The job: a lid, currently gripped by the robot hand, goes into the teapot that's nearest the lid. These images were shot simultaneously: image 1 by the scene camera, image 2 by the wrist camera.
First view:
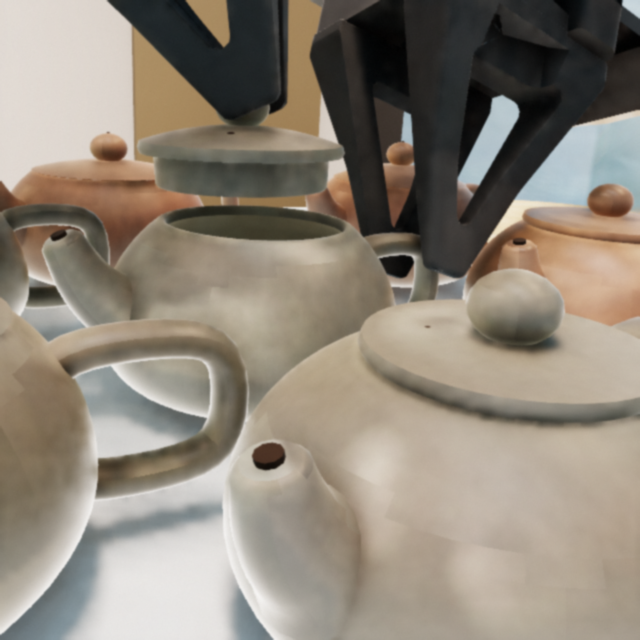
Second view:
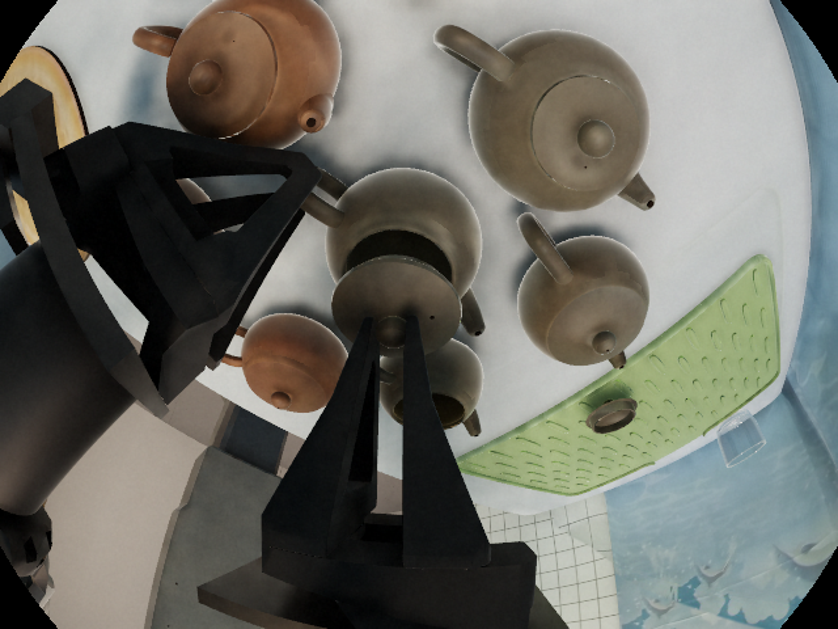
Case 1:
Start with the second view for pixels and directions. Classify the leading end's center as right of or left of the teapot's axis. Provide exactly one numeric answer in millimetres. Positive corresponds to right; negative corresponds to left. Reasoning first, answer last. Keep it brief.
Leading end at [397, 298], teapot at [398, 277]
Gap along the axis ≈ 8.9 mm
Pushed straight in, it lands at [399, 285]
Its miss has a component of 2.4 px right
Scale that way ≈ 2.33 px/mm
Offset = 2.4 / 2.33 = 1.0 mm
Answer: +1.0
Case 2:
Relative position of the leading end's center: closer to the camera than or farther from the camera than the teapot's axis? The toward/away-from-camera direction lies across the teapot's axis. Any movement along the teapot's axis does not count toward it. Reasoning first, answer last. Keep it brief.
The second view: leading end at [397, 298], teapot at [398, 277]
The first view: leading end at [242, 186], teapot at [256, 222]
Let g be the gap along the axis, d the offset away from the second view's camera, and s the offset to the right in the second view
s ≈ 1.0 mm
In the second view it looks 8.4 mm out along the axis: 0.58 g + 0.81 d - 0.01 s = 8.4
In the first view it looks 9.0 mm out along the axis: 0.98 g + 0.09 d - 0.16 s = 9.0
Solving: g = 9.0 mm, d = 3.9 mm
Answer: Farther
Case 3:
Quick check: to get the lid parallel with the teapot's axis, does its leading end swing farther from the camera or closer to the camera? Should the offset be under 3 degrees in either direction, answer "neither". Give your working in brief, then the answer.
If it were straight, the lid would be seen about 39° from end-on
It's seen about 41° from end-on
Its back end leans 41 - 39 = 2° farther from the camera, so its leading end points closer to the camera
Answer: neither
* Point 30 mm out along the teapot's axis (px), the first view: [260, 101]
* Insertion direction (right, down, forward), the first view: [-0.06, 0.95, 0.31]
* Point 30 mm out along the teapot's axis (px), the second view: [391, 326]
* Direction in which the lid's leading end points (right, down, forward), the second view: [0.04, -0.68, 0.73]
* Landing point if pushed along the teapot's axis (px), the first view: [241, 220]
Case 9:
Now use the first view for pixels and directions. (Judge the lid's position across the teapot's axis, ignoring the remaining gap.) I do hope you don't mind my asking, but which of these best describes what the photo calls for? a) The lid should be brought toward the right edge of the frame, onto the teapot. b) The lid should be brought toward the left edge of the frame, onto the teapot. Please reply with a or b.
a
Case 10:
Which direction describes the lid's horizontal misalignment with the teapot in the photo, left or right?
Left
